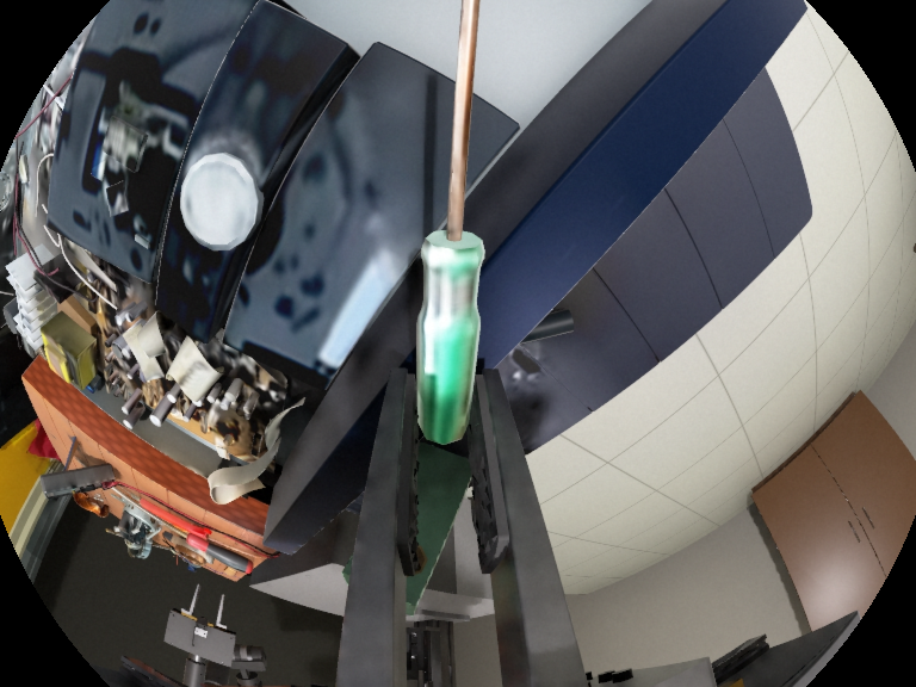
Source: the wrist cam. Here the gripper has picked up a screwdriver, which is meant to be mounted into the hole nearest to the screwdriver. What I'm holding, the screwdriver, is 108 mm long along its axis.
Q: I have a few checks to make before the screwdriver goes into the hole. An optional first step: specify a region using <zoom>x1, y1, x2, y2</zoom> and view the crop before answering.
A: <zoom>220, 230, 640, 650</zoom>
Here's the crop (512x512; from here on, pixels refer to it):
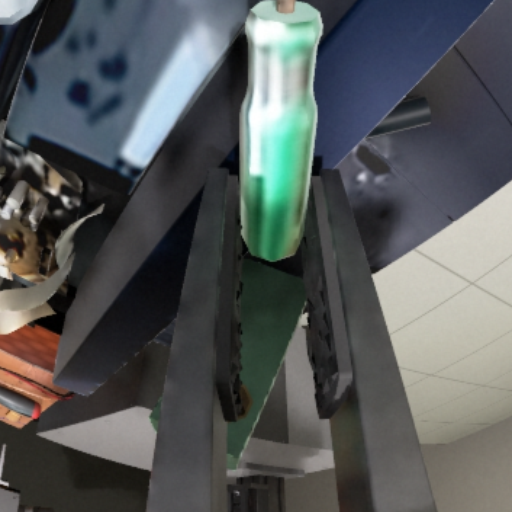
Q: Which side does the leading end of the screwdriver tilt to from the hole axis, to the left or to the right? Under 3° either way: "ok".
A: right
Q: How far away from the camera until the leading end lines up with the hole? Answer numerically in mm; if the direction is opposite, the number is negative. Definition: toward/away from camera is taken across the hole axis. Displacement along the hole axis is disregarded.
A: -0.5
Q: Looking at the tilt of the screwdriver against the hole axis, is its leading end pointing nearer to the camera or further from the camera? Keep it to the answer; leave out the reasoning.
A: further
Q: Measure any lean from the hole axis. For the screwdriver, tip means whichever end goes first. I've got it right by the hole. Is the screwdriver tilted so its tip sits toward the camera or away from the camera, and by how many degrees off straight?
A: Tip away from the camera, 5°
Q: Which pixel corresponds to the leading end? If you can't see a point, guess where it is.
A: (272, 240)
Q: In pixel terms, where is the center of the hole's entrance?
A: (228, 400)
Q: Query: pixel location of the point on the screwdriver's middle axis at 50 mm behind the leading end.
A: (283, 37)
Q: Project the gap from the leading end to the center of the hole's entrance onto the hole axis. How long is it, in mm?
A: 112.5 mm
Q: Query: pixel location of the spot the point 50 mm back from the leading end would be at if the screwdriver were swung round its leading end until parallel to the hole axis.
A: (311, 30)
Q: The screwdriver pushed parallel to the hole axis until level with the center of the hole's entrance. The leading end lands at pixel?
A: (241, 401)
